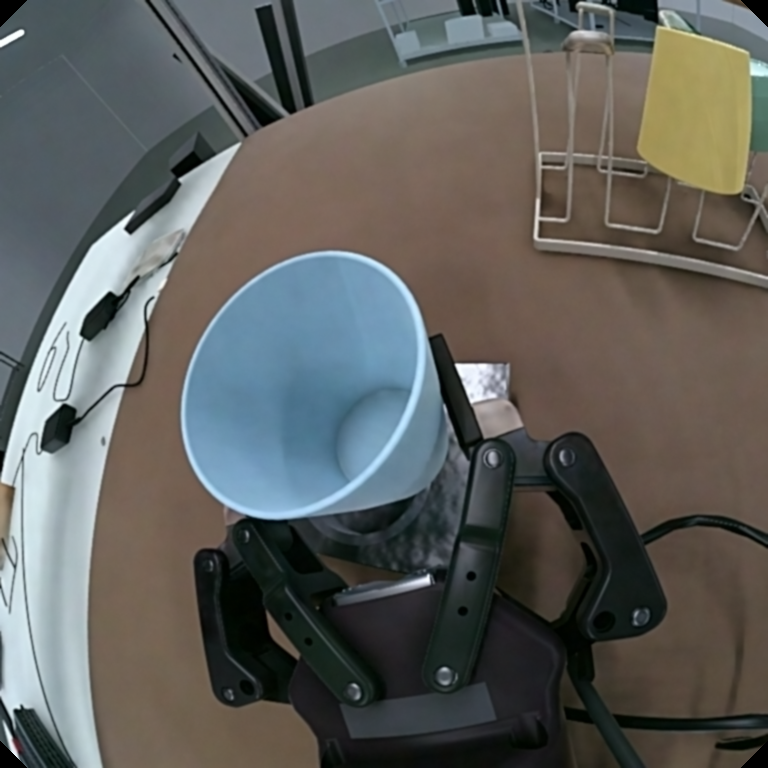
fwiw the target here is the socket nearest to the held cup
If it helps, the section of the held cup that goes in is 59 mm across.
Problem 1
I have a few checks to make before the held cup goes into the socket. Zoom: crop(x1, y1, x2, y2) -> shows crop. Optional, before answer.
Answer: crop(150, 180, 550, 580)
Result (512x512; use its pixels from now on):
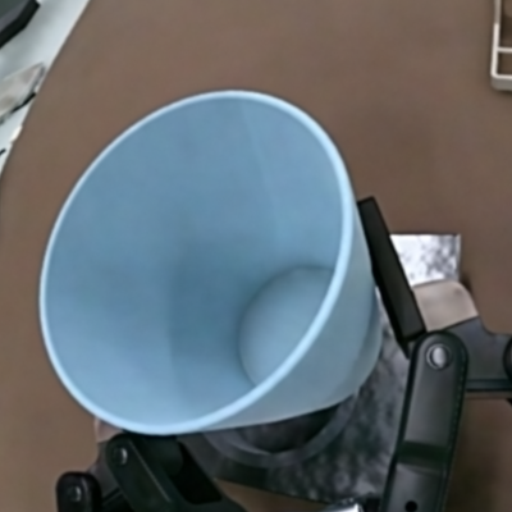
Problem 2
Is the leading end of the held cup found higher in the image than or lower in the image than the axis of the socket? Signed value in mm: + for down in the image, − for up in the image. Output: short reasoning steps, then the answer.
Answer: Leading end at (306, 335), socket at (267, 374)
Gap along the axis ≈ 11.1 mm
Pushed straight in, it lands at (316, 343)
Its miss has a component of 27.2 px up in the image
Scale that way ≈ 2.56 px/mm
Offset = 27.2 / 2.56 = 10.6 mm
So: -10.6
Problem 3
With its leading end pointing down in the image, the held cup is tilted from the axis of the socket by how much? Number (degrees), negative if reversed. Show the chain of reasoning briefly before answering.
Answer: Leading end at (306, 335)
50 mm back along its center line: (243, 295)
If it were straight, that would be at (244, 284)
The difference has a component of 10.1 px down in the image
At about 3.61 px/mm, that's 10.1 / 3.61 = 2.8 mm
Its rear end leans asin(2.8 / 50) = 3° that way, so its leading end points up in the image
So: -3
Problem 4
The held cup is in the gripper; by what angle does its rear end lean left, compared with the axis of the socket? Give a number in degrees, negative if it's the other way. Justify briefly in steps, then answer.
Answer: Leading end at (306, 335)
50 mm back along its center line: (243, 295)
If it were straight, that would be at (244, 284)
The difference has a component of 0.1 px left
At about 3.51 px/mm, that's 0.1 / 3.51 = 0.0 mm
Its rear end leans asin(0.0 / 50) = 0° that way
So: 0
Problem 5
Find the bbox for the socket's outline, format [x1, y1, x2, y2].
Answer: [198, 300, 346, 453]
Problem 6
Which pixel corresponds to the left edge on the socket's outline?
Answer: (198, 378)
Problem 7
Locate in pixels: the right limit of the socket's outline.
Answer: (346, 368)
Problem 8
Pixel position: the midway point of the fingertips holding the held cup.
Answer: (239, 248)
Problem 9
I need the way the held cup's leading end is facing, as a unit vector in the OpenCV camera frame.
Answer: [0.34, 0.35, 0.87]
